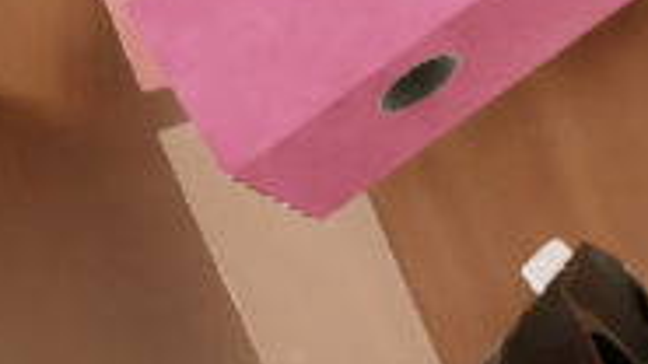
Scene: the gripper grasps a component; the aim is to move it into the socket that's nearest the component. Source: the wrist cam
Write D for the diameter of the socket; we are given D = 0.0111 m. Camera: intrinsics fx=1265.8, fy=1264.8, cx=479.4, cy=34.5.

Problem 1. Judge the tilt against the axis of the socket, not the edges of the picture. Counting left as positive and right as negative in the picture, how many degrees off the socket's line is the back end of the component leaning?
-8°

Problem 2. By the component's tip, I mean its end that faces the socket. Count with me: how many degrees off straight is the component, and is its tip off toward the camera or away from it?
12 degrees, toward the camera.

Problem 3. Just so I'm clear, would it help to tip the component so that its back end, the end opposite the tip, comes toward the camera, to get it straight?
Yes

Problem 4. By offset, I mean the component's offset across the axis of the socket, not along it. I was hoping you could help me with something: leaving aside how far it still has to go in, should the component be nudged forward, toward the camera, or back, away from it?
forward
